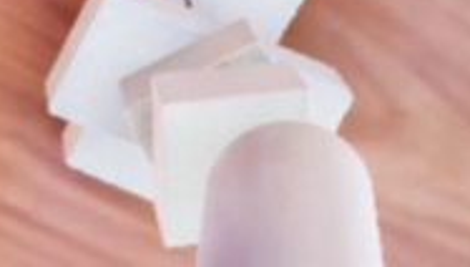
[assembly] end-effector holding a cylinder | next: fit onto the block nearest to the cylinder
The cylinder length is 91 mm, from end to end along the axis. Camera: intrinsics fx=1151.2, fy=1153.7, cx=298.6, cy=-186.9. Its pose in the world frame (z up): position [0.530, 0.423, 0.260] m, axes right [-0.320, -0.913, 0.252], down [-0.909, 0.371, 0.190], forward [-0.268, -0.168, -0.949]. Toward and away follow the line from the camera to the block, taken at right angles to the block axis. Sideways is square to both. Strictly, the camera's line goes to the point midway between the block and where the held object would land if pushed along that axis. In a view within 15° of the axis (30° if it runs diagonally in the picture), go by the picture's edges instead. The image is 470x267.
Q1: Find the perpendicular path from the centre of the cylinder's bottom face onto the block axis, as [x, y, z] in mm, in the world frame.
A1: [0.3, 6.5, 0.0]

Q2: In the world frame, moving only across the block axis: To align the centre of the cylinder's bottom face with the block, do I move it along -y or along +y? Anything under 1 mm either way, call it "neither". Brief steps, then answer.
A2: Move right ≈ -6.4 mm, along [0.04, -1.00, 0.00]
Move farther from the camera ≈ -0.6 mm, along [-1.00, -0.04, 0.00]
y: -6.4 × -1.0 + -0.6 × -0.04 = 6.4 mm
Final answer: +y

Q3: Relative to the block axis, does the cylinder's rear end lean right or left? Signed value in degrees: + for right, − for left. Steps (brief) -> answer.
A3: Leading end at (288, 195)
10 mm back along its center line: (288, 226)
If it were straight, that would be at (303, 225)
The difference has a component of 14.3 px left
At about 5.88 px/mm, that's 14.3 / 5.88 = 2.4 mm
Its rear end leans asin(2.4 / 10) = 14° that way, so its leading end points right
Final answer: -14

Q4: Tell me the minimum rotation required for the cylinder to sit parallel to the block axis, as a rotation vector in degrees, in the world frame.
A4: [14, -4, 0]

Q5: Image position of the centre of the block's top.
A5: (238, 168)

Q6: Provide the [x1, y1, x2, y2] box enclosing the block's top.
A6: [161, 88, 312, 249]

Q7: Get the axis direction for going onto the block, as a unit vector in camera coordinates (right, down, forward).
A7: [-0.25, -0.19, 0.95]

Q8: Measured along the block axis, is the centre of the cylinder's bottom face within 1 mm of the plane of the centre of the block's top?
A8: no

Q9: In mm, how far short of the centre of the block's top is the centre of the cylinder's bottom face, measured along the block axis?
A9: 15.3 mm

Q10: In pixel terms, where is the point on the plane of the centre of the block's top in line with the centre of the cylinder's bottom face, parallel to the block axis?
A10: (269, 155)
